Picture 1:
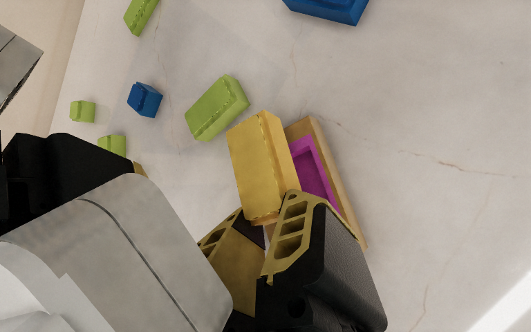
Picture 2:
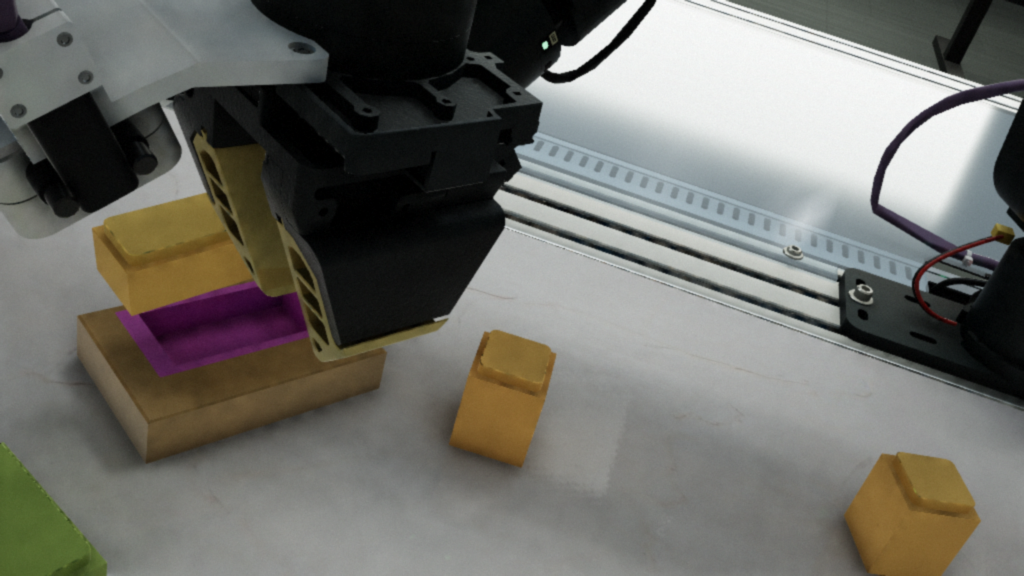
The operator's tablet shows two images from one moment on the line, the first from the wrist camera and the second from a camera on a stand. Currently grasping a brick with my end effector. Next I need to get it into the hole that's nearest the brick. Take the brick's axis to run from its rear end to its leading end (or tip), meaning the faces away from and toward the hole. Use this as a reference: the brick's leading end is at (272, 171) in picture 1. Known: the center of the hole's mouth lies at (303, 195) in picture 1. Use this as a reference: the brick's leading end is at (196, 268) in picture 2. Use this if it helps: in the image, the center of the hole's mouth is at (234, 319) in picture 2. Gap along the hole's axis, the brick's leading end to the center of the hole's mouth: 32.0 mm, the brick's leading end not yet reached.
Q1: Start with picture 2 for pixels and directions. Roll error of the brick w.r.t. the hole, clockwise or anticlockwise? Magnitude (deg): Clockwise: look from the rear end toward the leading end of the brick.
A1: 0°

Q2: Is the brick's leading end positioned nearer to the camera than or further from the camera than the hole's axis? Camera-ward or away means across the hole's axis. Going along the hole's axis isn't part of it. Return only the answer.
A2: nearer

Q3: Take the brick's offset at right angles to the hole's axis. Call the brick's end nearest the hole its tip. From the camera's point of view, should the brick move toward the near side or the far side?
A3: Toward the far side.

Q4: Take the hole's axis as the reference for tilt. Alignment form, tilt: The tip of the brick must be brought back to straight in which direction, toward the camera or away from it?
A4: The tip must be brought back 2° toward the camera.

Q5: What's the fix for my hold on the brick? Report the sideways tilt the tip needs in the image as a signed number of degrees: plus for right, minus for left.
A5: -6°

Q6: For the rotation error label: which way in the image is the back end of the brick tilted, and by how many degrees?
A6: Left, 6°
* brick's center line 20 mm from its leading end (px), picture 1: (254, 167)
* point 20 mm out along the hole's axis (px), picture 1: (291, 197)
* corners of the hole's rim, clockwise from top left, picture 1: (271, 163), (309, 145), (342, 234), (298, 245)
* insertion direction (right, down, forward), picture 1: [0.54, 0.03, 0.84]
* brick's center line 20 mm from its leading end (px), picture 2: (193, 225)
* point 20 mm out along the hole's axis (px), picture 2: (238, 281)
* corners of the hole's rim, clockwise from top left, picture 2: (138, 313), (285, 280), (325, 325), (175, 365)
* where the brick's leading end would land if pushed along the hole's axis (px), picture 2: (190, 332)
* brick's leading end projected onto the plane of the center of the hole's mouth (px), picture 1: (294, 171)
